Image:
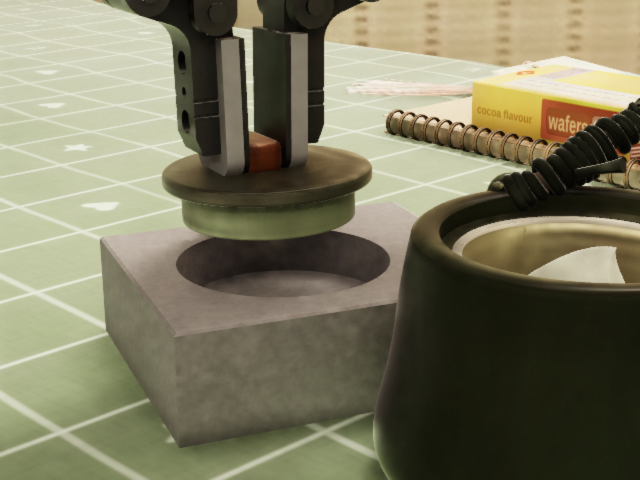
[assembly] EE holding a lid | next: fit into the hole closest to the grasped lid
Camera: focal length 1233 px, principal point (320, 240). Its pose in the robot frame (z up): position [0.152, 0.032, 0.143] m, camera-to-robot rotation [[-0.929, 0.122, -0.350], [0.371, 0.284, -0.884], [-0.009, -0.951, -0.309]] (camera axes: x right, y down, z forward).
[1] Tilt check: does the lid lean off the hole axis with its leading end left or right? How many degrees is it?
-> right, 1.2°

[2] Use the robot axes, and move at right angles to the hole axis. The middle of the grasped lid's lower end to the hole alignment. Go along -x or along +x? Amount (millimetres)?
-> -x, 1.3 mm

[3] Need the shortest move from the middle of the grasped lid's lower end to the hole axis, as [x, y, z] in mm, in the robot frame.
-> [-1.3, 7.7, 0.0]

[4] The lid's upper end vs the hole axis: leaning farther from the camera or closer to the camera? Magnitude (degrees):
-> farther, 0.9°

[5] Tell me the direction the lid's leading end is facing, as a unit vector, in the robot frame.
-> [-0.01, 0.02, -1.00]

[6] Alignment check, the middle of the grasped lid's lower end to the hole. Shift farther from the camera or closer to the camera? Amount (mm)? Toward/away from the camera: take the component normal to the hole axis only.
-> closer, 6.9 mm

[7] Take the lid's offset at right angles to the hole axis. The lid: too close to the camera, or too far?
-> Too far

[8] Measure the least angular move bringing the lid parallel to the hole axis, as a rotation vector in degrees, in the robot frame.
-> [-1, -1, 0]
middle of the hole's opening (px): (283, 259)
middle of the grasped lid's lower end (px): (269, 215)
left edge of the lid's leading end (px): (182, 219)
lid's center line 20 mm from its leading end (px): (266, 147)
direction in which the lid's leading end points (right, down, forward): [0.03, 0.96, 0.29]
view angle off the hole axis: 71.1°
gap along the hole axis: 11.0 mm
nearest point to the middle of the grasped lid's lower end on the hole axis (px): (282, 222)
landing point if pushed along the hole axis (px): (269, 252)
